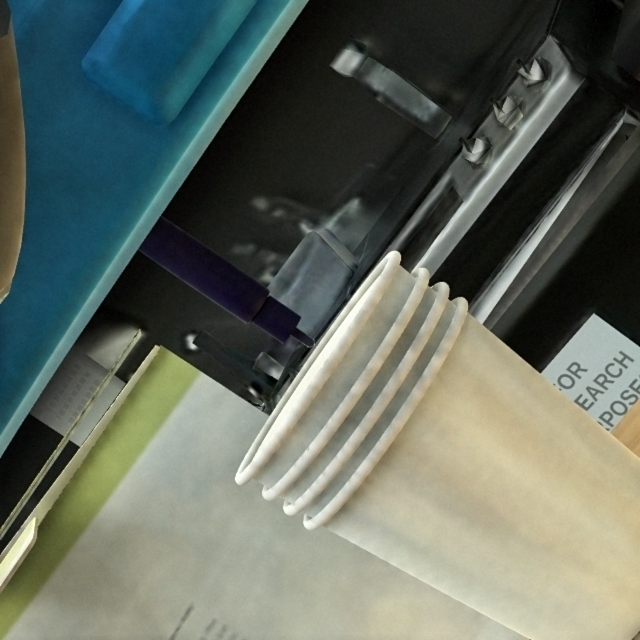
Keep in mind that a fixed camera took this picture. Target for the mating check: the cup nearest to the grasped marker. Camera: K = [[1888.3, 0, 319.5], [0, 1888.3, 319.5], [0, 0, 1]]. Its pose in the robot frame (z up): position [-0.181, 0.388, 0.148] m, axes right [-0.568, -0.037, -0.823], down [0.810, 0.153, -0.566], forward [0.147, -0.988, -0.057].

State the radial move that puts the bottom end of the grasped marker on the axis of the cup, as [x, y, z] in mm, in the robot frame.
[4.4, 1.0, 0.0]
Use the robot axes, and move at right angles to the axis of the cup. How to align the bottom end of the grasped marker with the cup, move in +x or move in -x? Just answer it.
+x
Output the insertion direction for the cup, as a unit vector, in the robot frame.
[0.00, 0.00, -1.00]
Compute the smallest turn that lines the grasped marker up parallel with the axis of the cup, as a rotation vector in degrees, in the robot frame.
[3, 0, 0]
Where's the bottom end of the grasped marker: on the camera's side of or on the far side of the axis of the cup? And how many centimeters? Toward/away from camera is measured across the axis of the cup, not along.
Can't tell exactly from this view: probably between 0.90 cm to the camera's side and 0.90 cm to the far side. A closer look or another angle would help.
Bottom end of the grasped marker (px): [314, 345]
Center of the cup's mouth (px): [314, 365]
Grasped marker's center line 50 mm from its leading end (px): [166, 244]
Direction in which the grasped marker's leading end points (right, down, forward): [0.82, 0.56, 0.11]
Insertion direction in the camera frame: [0.82, 0.57, 0.06]
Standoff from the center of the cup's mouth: 0.33 cm
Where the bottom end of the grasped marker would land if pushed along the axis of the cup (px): [323, 351]
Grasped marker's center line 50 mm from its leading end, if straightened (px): [167, 244]
